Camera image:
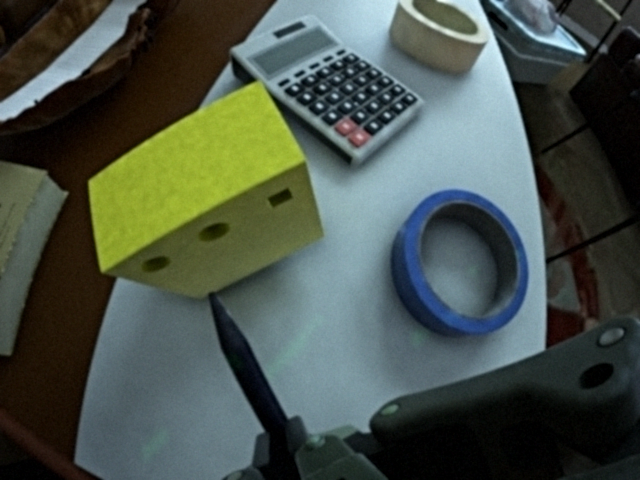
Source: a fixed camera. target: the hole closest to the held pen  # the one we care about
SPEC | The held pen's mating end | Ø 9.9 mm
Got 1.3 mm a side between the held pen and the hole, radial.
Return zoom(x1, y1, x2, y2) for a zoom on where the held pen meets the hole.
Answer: zoom(100, 170, 300, 370)
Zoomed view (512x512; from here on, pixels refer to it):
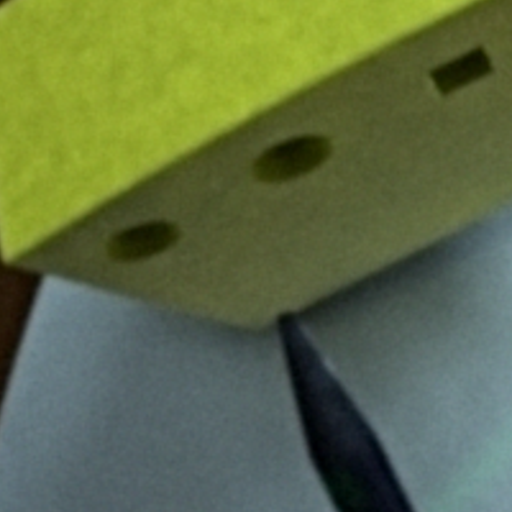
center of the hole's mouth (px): [292, 159]
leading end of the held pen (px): [283, 313]
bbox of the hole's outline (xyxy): [249, 134, 334, 183]
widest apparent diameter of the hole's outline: 89 px
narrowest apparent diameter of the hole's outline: 39 px
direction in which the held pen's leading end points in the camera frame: [-0.40, -0.91, 0.05]
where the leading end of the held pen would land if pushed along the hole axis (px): [238, 188]
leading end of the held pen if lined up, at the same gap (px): [340, 284]
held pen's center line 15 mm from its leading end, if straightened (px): [325, 417]
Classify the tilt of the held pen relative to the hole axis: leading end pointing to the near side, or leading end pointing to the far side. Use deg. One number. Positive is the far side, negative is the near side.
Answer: -14
